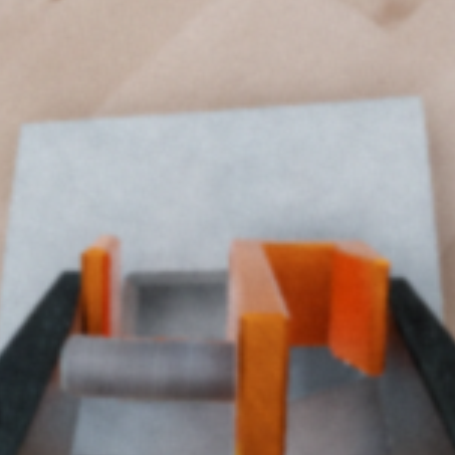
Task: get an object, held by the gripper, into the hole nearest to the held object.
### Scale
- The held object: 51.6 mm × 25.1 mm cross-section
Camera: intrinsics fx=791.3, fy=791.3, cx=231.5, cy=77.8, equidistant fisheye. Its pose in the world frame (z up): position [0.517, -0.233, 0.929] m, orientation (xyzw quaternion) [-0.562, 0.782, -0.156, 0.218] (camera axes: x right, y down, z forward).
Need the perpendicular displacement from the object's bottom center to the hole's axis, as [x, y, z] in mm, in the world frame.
[-5.2, -1.4, 0.0]
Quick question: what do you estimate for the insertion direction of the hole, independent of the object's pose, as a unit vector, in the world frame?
[0.00, 0.00, -1.00]
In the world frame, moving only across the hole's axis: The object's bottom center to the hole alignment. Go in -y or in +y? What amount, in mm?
-y, 1 mm
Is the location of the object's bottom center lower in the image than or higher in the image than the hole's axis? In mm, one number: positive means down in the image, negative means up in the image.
-5
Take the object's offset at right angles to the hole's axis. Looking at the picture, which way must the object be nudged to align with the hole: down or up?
Down
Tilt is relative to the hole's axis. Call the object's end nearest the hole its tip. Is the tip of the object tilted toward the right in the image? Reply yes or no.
no
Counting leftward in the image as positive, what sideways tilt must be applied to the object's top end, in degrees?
10°
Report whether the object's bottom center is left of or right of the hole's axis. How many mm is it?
Left, 3 mm
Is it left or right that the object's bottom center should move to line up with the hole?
Right
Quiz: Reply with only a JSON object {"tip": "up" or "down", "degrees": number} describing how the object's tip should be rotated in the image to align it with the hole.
{"tip": "down", "degrees": 26}
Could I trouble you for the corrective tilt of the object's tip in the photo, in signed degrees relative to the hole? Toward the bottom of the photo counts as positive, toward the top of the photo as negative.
+26°
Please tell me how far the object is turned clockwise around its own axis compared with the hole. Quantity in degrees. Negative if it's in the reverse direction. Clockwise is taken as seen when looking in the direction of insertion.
3
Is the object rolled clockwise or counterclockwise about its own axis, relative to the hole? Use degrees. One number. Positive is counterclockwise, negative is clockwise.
-3
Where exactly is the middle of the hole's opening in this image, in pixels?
(251, 335)
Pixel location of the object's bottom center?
(229, 302)
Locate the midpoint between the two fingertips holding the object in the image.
(229, 296)
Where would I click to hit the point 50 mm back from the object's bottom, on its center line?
(235, 385)
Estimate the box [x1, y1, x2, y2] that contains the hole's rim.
[118, 261, 388, 404]
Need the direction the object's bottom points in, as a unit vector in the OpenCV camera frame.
[-0.02, 0.06, 1.00]
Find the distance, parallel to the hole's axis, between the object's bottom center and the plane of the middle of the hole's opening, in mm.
Can't tell exactly when looking along the axis: about 3 to 20 mm. A look from the side would help.
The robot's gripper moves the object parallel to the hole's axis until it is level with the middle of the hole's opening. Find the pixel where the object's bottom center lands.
(237, 313)
